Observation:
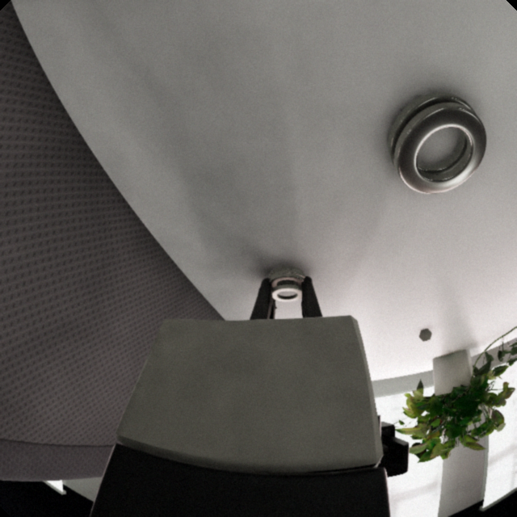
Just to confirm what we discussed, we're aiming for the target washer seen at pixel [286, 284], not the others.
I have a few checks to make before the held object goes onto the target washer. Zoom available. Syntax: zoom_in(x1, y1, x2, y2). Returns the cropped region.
zoom_in(240, 250, 340, 350)
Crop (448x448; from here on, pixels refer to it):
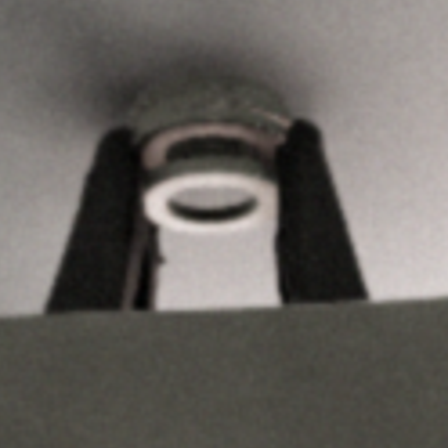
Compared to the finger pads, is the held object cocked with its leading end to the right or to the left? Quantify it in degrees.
Can't tell exactly from this view: probably between 22° left and 31° right. I'd look again from closer, or from another side.
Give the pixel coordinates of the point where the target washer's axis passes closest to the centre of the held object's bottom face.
(210, 175)
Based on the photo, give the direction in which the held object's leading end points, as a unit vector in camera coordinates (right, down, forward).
[0.04, -0.85, 0.53]
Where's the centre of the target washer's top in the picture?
(210, 157)
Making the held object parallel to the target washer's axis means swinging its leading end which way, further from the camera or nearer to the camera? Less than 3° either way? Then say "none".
none
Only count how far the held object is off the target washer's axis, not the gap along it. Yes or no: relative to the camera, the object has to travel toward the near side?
Yes
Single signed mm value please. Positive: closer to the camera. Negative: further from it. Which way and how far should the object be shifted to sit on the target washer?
4
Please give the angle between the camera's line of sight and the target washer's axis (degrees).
64
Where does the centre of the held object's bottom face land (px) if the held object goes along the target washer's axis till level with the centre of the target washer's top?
(210, 172)
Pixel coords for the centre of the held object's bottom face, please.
(210, 190)
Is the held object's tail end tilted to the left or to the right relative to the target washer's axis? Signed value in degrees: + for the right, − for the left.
0
